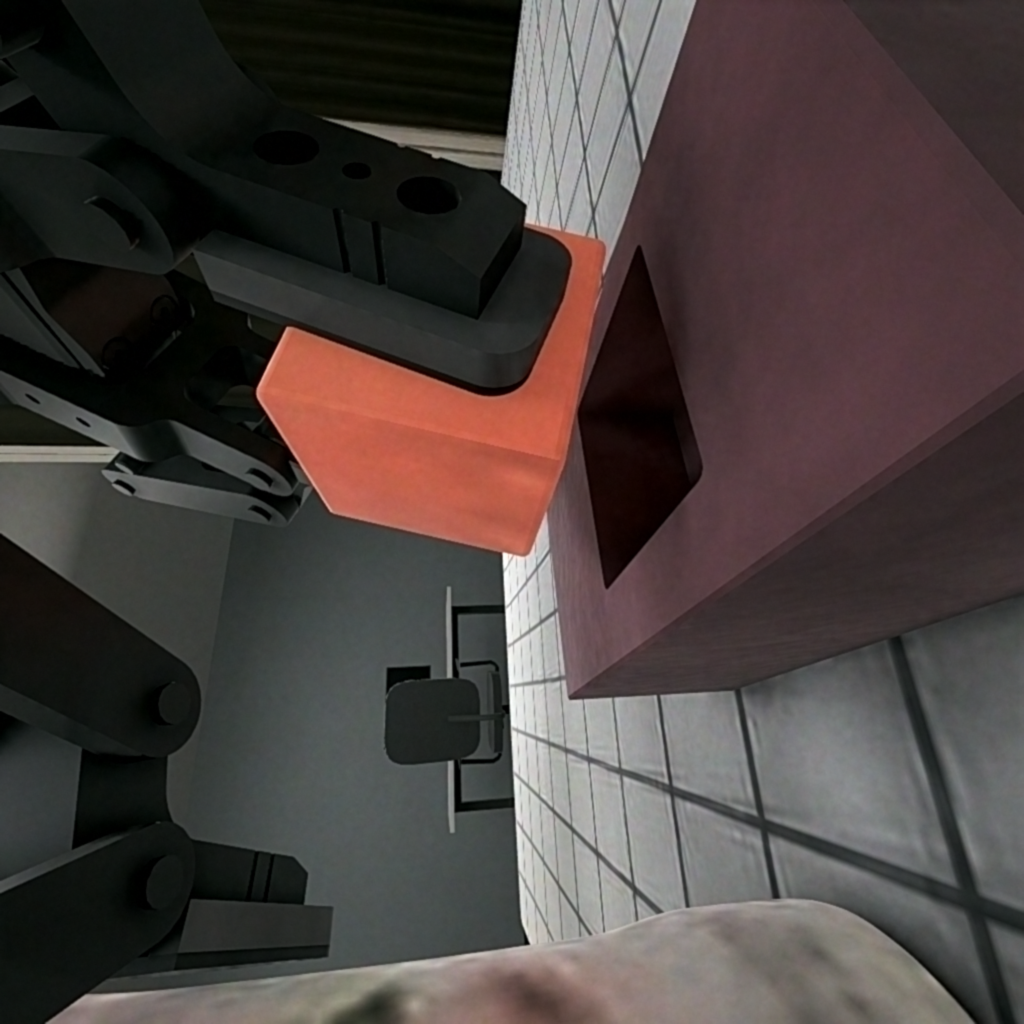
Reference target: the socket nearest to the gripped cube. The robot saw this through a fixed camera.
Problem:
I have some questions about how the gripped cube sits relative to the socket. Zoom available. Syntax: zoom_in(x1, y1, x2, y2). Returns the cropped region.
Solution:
zoom_in(290, 0, 890, 600)
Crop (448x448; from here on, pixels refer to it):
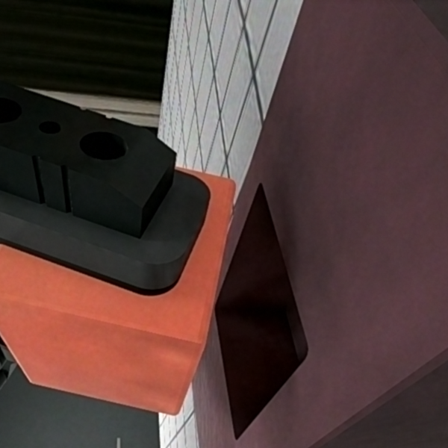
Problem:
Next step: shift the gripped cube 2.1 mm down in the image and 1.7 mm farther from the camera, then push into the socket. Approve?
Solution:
No. Swing the gripped cube's tail end 11.7° down in the image and 10.4° closer to the camera, pivoting on its leading end. Turn it 6.2° counterclockwise, as seen from its tail end. Then make that move, and push it straight in.
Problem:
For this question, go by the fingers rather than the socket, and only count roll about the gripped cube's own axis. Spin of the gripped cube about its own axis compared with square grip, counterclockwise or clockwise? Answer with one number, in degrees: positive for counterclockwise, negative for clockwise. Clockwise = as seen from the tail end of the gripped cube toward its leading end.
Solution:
-7.3
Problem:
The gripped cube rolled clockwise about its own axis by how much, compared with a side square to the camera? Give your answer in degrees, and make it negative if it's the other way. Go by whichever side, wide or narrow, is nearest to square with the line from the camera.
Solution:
-33.6
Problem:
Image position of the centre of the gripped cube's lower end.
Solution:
[204, 312]
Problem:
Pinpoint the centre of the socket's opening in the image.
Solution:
[246, 323]
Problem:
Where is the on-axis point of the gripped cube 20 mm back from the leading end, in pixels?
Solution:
[109, 290]
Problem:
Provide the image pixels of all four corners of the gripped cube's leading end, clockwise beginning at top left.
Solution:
[239, 176], [205, 348], [178, 418], [204, 292]
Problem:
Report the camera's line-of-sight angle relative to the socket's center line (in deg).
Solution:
70.3
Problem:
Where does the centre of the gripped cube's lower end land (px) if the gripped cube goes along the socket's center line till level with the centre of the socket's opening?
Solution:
[250, 313]
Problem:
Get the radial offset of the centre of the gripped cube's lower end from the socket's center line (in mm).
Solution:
2.7
